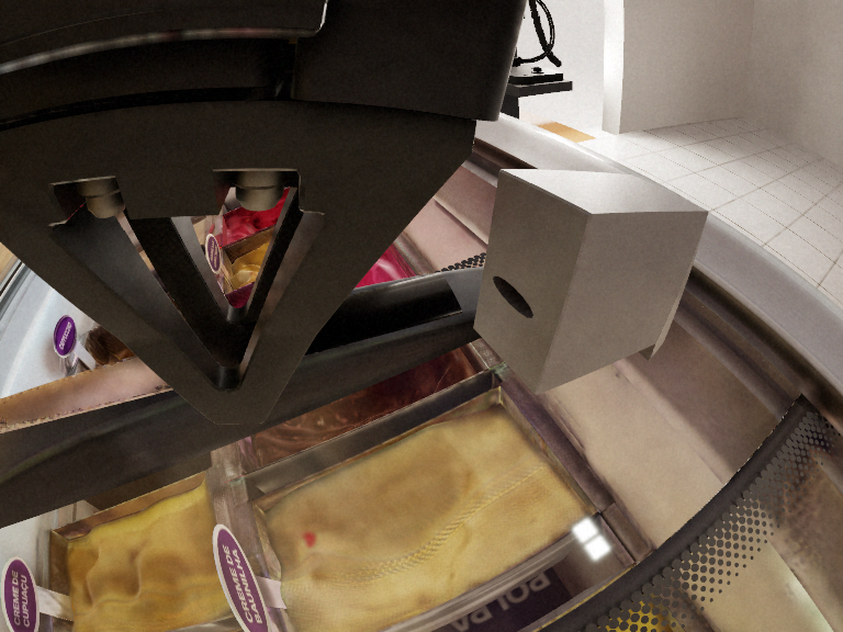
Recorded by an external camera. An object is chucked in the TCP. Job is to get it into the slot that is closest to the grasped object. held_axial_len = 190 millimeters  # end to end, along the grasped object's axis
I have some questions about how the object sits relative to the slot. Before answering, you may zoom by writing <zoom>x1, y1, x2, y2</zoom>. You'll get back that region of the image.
<zoom>280, 90, 630, 440</zoom>
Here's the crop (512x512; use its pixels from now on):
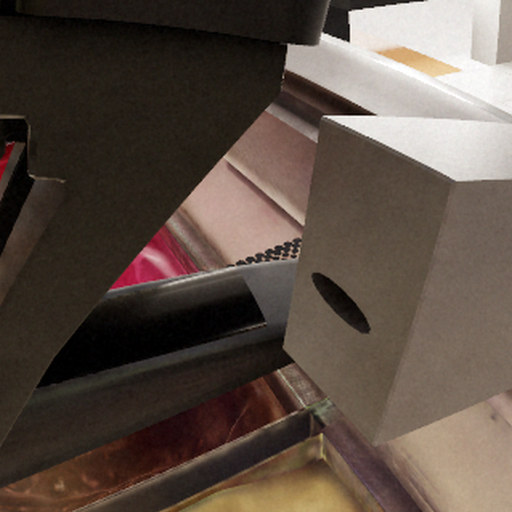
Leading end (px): (249, 294)
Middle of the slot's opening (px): (339, 301)
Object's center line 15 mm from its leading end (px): (160, 318)
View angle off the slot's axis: 53°
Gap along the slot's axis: 20.1 mm
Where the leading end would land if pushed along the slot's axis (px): (346, 276)
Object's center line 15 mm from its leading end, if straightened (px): (163, 311)
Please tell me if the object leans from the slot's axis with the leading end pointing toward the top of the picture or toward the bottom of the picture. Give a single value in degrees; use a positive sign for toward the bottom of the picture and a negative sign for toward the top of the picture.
-3
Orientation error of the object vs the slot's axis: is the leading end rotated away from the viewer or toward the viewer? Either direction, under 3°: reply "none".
Toward
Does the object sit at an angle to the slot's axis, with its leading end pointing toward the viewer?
Yes
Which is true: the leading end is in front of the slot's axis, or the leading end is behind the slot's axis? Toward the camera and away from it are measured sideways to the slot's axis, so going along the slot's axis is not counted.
In front
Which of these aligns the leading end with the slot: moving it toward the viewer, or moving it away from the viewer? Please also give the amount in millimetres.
3.5 mm away
